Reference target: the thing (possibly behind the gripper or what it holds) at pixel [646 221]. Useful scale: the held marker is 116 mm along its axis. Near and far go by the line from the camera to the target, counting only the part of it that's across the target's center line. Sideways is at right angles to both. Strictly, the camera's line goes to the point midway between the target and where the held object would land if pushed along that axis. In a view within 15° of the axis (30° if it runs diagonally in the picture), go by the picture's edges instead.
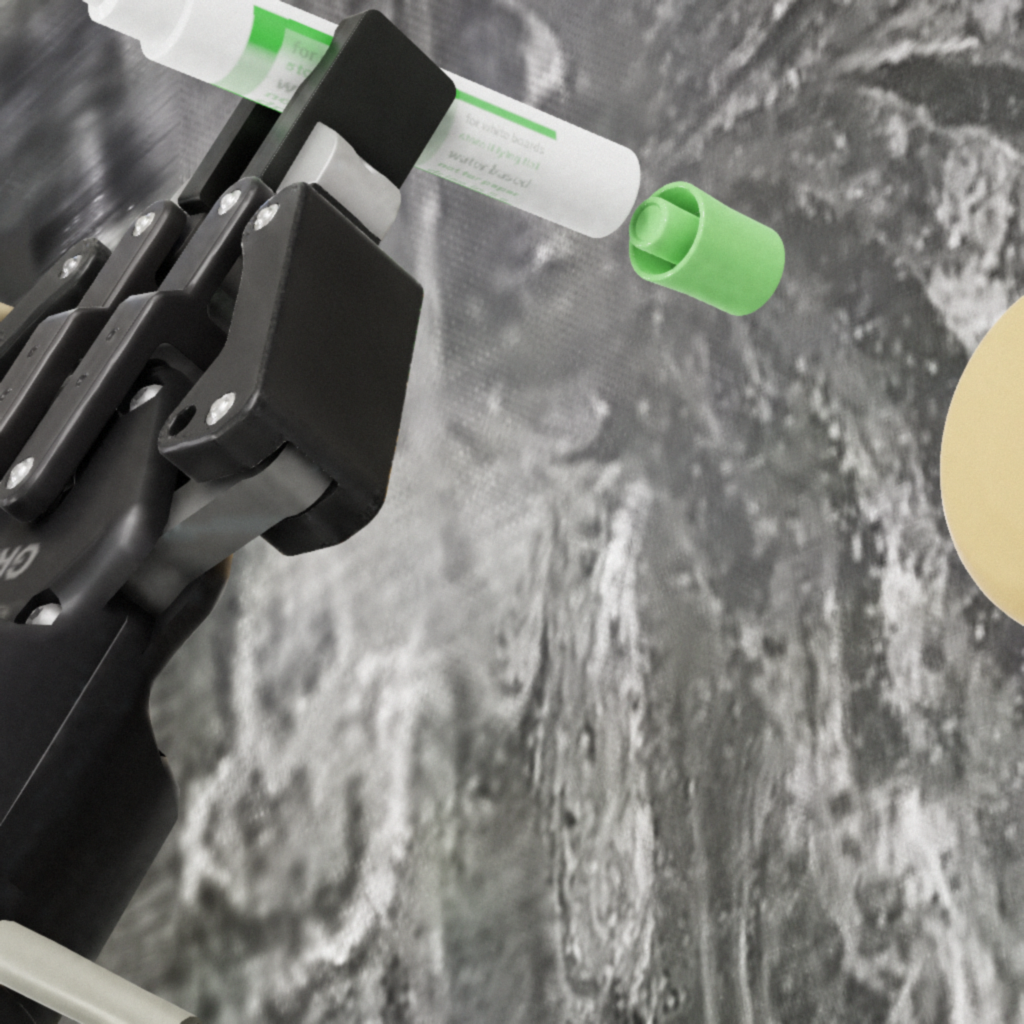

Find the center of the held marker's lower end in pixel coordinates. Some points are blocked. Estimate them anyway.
(612, 193)

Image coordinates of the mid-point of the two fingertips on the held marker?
(371, 62)

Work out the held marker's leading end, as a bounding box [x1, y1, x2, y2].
[583, 148, 642, 239]

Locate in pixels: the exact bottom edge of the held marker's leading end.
(593, 238)

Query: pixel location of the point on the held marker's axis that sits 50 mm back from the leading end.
(380, 98)

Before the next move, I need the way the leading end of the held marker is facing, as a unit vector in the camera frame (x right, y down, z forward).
[0.80, 0.27, 0.54]

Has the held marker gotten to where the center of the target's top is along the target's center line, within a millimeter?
no

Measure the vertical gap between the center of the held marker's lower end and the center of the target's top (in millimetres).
4.3 mm

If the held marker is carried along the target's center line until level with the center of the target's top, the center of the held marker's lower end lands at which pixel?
(629, 202)

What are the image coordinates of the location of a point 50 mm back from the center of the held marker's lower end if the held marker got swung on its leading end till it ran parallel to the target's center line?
(400, 94)

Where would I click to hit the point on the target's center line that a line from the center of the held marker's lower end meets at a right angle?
(629, 213)

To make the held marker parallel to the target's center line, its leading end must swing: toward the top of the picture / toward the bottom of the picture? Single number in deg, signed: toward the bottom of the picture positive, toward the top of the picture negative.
2.4

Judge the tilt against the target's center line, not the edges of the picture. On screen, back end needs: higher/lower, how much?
Higher, 2.4°

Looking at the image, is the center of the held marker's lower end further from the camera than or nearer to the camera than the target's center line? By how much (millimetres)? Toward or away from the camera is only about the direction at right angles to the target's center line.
further, 6.7 mm

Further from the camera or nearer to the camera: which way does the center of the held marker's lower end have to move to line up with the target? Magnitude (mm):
nearer, 6.7 mm

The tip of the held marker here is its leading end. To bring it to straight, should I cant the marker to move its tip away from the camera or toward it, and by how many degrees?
Tip away from the camera, 6.3°

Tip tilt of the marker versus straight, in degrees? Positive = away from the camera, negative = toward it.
-6.3°

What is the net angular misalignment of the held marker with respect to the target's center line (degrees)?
6.7°
